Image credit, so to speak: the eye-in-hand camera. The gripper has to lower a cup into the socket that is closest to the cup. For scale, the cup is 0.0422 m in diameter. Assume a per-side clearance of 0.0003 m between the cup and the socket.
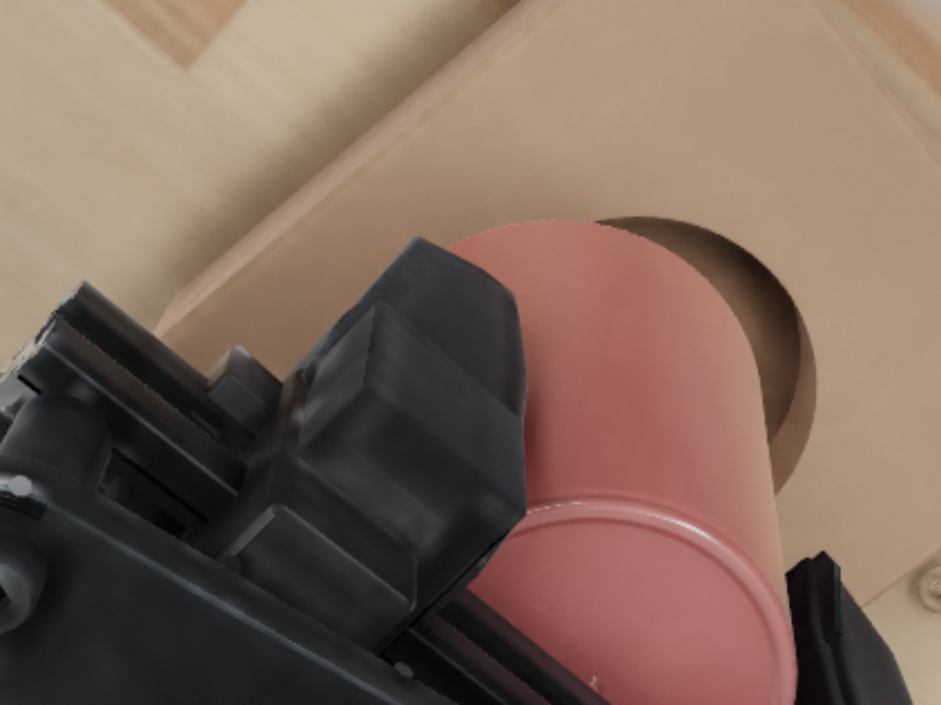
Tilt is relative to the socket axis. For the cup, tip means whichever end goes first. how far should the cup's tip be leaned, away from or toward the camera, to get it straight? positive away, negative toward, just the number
+4.7°

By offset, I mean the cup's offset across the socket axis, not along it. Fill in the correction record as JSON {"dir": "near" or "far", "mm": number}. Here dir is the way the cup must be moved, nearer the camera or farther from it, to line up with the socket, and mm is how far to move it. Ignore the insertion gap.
{"dir": "far", "mm": 10}

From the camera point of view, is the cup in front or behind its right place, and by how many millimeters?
In front, 10 mm

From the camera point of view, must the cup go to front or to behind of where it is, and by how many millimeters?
To behind, 10 mm

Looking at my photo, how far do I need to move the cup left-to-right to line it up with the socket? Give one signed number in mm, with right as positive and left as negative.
+9 mm
